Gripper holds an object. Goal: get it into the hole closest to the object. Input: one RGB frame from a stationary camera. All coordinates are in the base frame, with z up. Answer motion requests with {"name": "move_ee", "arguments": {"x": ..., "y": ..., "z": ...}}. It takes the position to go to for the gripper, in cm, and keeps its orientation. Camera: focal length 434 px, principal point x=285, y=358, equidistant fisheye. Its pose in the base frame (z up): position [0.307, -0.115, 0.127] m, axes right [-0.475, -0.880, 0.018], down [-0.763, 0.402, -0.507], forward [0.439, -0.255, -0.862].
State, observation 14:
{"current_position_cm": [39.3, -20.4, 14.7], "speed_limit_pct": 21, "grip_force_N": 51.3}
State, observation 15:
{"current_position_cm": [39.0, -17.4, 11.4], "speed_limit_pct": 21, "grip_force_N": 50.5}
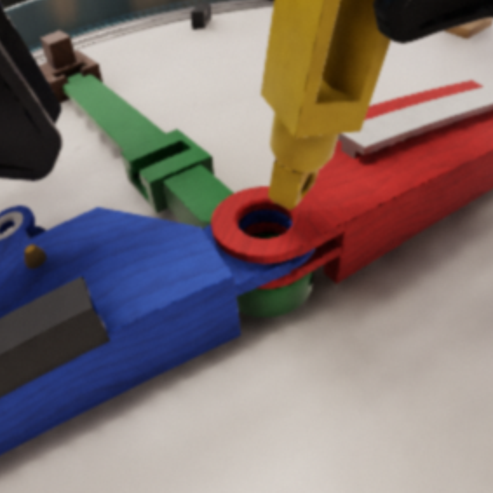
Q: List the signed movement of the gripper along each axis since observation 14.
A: [-0.3, 3.0, -3.3]

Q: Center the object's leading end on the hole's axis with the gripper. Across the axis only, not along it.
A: {"name": "move_ee", "arguments": {"x": 39.5, "y": -16.7, "z": 11.4}}

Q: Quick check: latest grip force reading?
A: 50.5 N

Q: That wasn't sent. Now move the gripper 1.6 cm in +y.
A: {"name": "move_ee", "arguments": {"x": 39.0, "y": -15.8, "z": 11.4}}
